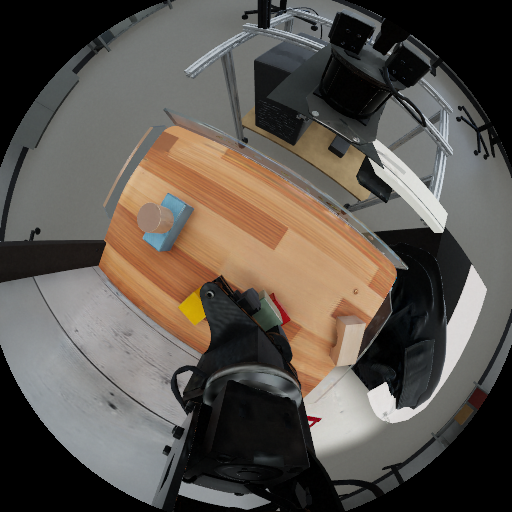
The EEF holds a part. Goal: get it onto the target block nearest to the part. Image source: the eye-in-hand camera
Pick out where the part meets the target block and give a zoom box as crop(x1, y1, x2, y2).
crop(210, 240, 310, 340)
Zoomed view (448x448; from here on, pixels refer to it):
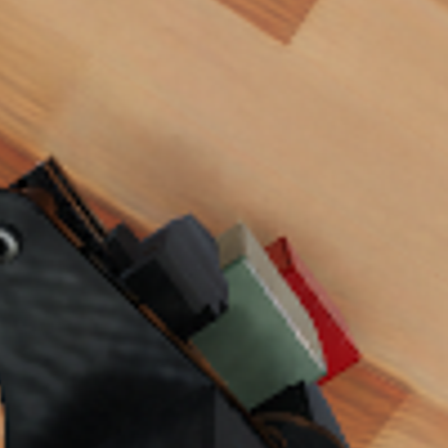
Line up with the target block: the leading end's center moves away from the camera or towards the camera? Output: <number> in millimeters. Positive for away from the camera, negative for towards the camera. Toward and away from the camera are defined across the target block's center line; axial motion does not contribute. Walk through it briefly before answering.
Leading end at (223, 307), target block at (278, 349)
Gap along the axis ≈ 8.0 mm
Pushed straight on, it lands at (223, 295)
Its miss has a component of 60.3 px towards the camera
Scale that way ≈ 3.95 px/mm
Offset = 60.3 / 3.95 = 15.3 mm
=> 15.3
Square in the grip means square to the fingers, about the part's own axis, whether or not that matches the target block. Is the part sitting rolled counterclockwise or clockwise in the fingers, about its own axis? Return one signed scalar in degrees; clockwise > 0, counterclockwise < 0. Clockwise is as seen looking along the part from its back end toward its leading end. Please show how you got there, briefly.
Across its leading end, its midline runs from (169, 340) to (279, 272)
Square in the fingers, that would run from (170, 341) to (278, 271)
So it's rolled about 1° clockwise
=> 1
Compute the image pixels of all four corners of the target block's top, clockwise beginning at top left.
(189, 335), (293, 265), (364, 360), (263, 426)
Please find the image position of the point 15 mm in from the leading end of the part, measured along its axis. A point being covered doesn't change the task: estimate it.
(223, 331)
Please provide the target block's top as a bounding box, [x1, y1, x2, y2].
[189, 265, 364, 426]
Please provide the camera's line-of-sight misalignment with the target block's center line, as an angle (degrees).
23
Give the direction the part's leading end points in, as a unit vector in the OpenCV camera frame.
[0.02, -0.06, 1.00]
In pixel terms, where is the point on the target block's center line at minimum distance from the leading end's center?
(280, 362)
